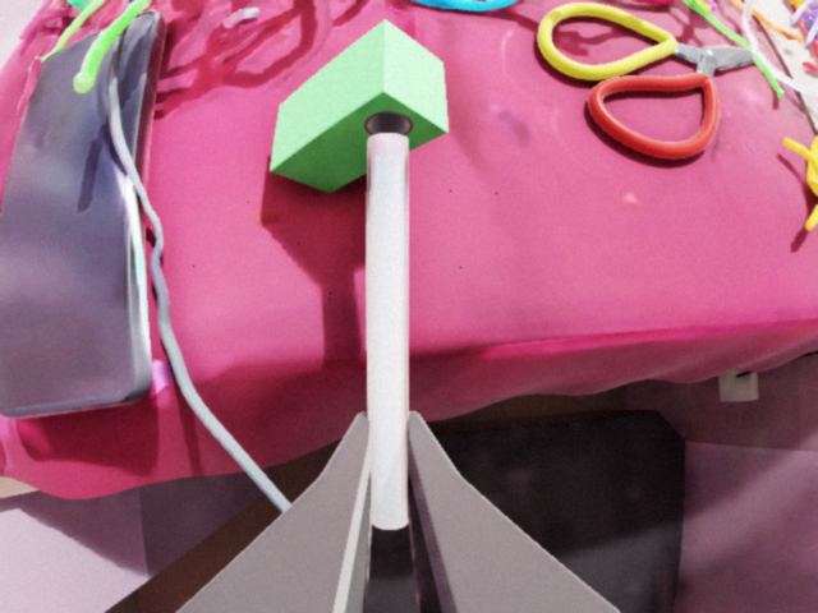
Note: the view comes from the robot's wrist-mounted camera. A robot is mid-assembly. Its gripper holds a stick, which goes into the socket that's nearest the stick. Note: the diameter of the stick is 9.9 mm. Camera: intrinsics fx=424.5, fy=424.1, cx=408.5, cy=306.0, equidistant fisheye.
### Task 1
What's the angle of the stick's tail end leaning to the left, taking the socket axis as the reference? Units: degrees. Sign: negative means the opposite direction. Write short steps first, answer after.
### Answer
Leading end at (388, 139)
50 mm back along its center line: (387, 345)
If it were straight, that would be at (387, 346)
The difference has a component of 0.0 px to the right
At about 4.5 px/mm, that's 0.0 / 4.5 = 0.0 mm
Its tail end leans asin(0.0 / 50) = 0° that way
Answer: 0
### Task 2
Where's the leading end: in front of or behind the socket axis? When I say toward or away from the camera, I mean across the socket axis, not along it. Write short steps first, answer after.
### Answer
Leading end at (388, 139), socket at (388, 125)
Gap along the axis ≈ 5.6 mm
Pushed straight in, it lands at (388, 121)
Its miss has a component of 4.0 px toward the viewer
Scale that way ≈ 2.28 px/mm
Offset = 4.0 / 2.28 = 1.8 mm
Answer: in front
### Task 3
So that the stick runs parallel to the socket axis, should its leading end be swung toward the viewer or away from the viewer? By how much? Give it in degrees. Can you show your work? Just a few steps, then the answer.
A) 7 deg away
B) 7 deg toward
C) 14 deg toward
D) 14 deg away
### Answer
If it were straight, the stick would be seen about 56° from end-on
It's seen about 70° from end-on
Its tail end leans 70 - 56 = 14° away from the viewer, so its leading end points toward the viewer
Answer: D
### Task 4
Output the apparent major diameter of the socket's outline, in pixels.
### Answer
42
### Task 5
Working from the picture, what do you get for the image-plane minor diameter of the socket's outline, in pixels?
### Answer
24
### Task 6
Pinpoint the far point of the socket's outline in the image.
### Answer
(388, 137)
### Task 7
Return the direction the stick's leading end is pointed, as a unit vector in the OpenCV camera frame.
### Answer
[0.00, -1.00, -0.04]
